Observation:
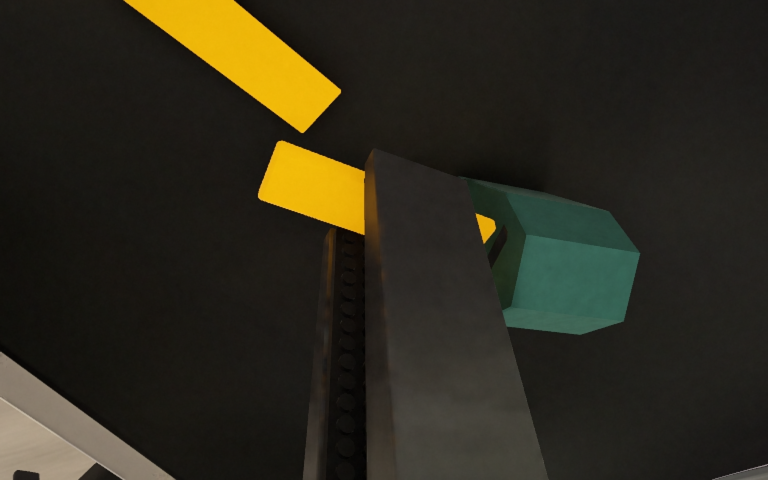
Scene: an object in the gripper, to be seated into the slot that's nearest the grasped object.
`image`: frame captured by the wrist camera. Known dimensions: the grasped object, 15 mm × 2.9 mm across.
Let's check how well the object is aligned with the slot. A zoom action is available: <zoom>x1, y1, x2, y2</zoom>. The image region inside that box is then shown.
<zoom>160, 0, 570, 410</zoom>
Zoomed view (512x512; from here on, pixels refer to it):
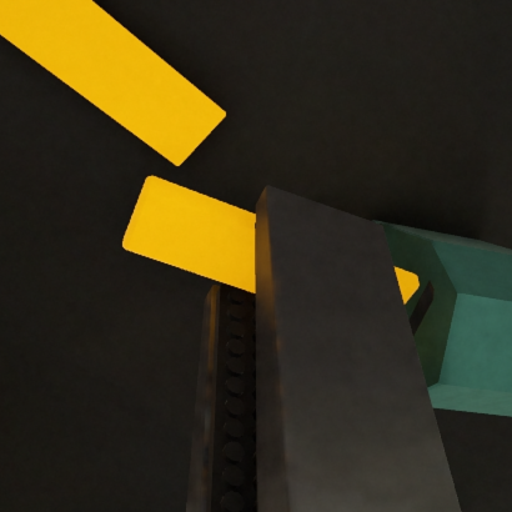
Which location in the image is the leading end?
(399, 308)
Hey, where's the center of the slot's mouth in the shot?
(413, 323)
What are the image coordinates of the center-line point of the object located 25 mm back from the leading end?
(276, 265)
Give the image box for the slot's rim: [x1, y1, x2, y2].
[395, 283, 431, 356]
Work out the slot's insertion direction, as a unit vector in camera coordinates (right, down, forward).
[0.95, 0.14, 0.26]
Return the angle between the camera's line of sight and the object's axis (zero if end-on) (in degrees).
64
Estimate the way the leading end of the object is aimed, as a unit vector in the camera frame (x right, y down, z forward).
[0.91, 0.31, 0.28]
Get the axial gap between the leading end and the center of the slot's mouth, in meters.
0.0035
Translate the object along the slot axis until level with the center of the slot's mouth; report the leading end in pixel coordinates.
(416, 311)
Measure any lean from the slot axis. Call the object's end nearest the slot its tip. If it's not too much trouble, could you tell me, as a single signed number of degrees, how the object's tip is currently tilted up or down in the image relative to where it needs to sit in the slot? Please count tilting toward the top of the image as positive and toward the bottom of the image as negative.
-10°
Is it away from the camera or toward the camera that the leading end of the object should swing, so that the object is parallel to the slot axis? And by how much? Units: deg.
1° toward
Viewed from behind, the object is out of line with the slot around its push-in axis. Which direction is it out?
Clockwise
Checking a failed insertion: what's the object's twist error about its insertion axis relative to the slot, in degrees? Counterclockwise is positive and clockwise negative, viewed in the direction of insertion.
-7°
